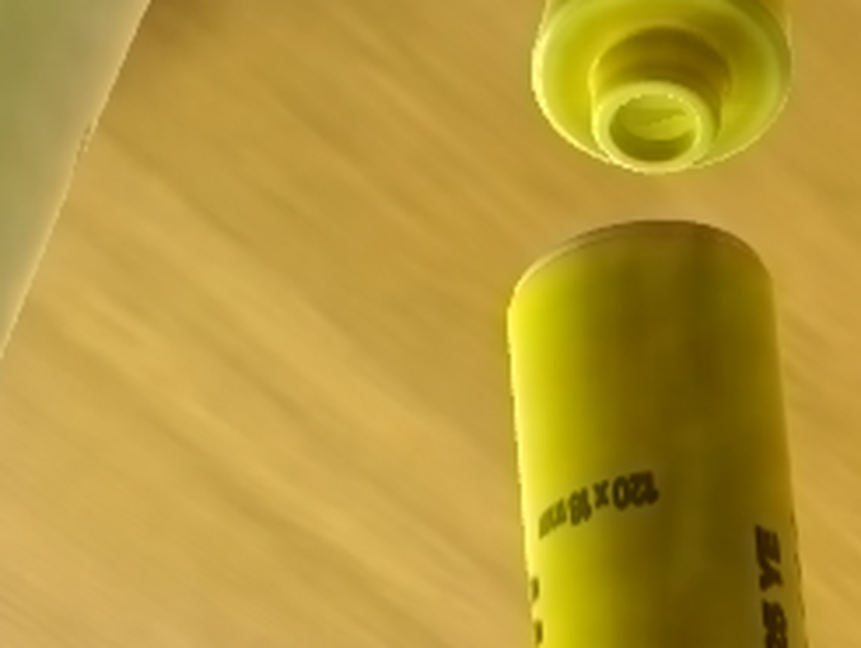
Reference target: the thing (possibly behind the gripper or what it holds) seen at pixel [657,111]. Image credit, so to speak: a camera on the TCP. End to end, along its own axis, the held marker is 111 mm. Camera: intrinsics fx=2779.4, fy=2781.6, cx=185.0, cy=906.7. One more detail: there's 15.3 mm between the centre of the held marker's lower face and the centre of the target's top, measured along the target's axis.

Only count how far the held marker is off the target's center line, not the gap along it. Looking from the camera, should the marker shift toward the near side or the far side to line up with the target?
Near side
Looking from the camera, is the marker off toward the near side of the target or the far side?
Far side
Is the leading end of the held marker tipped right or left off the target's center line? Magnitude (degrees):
Left, 9°
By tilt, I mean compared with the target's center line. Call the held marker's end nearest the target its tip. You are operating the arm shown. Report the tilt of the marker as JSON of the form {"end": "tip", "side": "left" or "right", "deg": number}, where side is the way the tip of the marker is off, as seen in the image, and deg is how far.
{"end": "tip", "side": "left", "deg": 9}
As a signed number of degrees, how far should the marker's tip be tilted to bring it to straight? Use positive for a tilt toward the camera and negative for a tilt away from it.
-11°
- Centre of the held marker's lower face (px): (638, 288)
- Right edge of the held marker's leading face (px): (771, 279)
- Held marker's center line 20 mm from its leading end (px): (661, 546)
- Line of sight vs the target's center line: 43°
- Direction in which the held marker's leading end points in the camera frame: [-0.02, -0.94, 0.35]
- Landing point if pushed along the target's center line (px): (654, 131)
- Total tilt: 14°
